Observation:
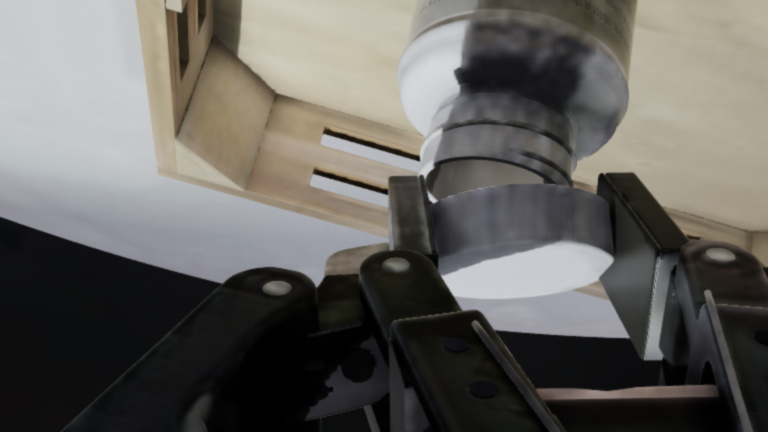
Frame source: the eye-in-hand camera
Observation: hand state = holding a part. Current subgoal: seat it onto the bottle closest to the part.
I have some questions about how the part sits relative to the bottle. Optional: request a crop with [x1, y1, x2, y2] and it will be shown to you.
[350, 0, 720, 370]
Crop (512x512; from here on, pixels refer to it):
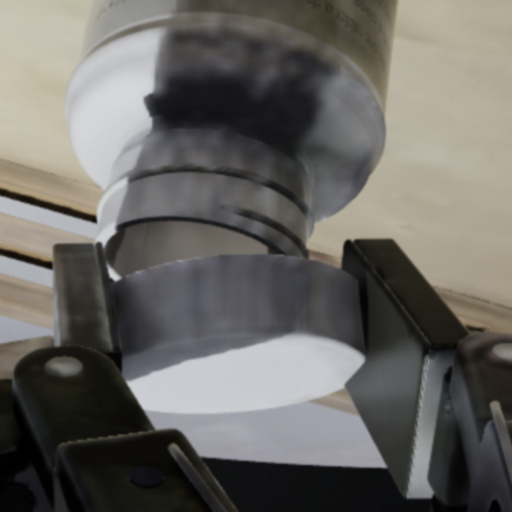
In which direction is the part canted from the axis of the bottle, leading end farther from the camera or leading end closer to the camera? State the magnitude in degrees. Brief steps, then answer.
If it were straight, the part would be seen about 65° from end-on
It's seen about 70° from end-on
Its rear end leans 70 - 65 = 5° farther from the camera, so its leading end points closer to the camera
Answer: closer, 5°
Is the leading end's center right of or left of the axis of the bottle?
right
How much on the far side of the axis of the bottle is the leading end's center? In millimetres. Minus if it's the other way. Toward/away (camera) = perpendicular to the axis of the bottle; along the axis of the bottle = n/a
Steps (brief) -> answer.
Leading end at (222, 305), bottle at (195, 268)
Gap along the axis ≈ 14.1 mm
Pushed straight on, it lands at (235, 222)
Its miss has a component of 51.3 px closer to the camera
Scale that way ≈ 2.91 px/mm
Offset = 51.3 / 2.91 = 17.6 mm
Answer: -17.6
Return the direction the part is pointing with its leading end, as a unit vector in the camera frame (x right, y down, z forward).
[-0.03, -0.94, 0.35]
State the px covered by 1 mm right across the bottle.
6.0
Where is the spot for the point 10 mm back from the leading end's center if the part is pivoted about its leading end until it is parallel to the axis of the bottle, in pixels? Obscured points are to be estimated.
(211, 367)
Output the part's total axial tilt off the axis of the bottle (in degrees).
14°
